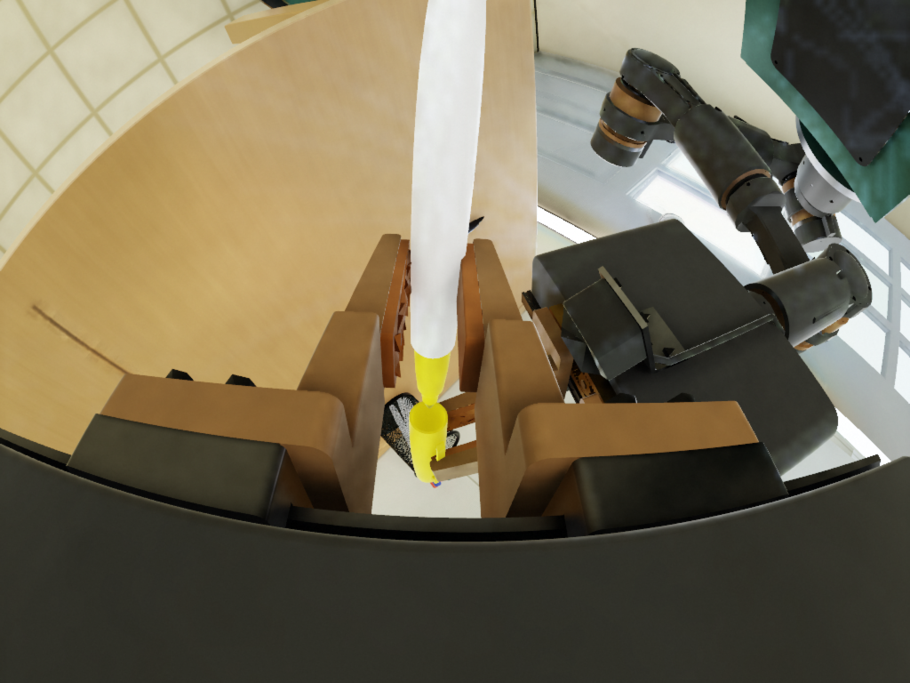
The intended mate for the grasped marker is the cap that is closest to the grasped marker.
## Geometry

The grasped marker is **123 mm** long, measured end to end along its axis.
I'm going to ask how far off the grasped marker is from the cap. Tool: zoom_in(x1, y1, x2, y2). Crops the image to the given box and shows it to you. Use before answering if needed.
zoom_in(380, 350, 490, 460)
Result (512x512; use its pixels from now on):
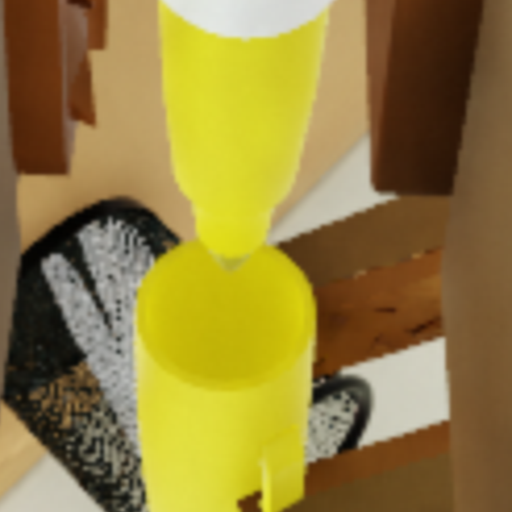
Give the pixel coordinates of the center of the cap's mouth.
x=225, y=311
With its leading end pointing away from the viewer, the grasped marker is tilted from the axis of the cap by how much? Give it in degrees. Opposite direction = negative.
1.4
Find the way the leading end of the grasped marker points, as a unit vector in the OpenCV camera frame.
[-0.08, 0.63, 0.78]
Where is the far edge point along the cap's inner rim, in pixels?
x=226, y=243
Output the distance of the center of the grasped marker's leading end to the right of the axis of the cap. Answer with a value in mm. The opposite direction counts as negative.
0
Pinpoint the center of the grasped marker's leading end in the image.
x=230, y=266
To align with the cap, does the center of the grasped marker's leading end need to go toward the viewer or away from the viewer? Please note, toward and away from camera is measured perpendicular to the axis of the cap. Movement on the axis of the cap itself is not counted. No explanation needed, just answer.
Toward
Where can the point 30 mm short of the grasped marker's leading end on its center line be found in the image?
x=242, y=22
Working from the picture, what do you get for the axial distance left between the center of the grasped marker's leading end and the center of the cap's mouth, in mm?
0 mm
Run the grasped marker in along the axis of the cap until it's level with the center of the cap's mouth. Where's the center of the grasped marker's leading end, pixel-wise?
x=230, y=267
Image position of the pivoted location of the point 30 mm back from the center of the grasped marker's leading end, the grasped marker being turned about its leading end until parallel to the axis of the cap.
x=236, y=13
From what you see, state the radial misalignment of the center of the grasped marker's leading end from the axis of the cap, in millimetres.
4 mm
